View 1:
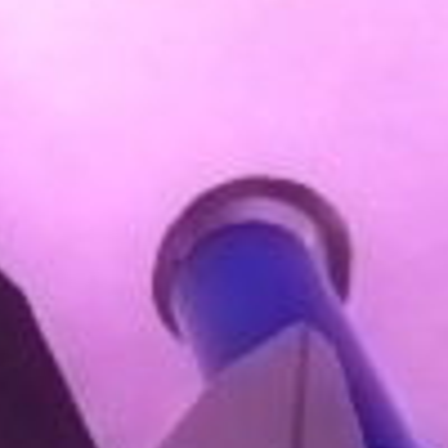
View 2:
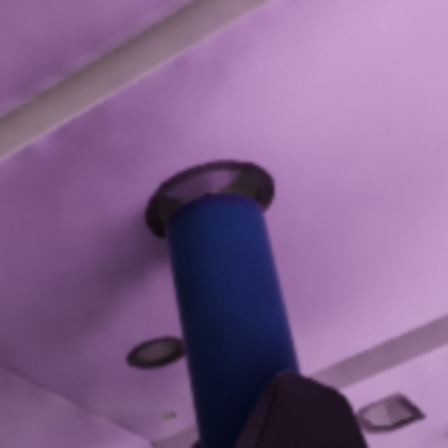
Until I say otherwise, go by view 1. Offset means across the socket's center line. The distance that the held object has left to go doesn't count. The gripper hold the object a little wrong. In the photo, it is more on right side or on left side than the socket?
Left side

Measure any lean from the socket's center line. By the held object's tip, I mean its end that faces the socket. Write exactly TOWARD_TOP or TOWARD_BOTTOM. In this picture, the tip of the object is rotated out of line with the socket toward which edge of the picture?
TOWARD_TOP

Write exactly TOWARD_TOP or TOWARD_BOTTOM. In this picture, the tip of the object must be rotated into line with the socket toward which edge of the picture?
TOWARD_BOTTOM

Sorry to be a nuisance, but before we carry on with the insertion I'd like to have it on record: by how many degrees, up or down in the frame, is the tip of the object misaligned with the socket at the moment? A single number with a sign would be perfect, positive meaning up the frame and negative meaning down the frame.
+5°
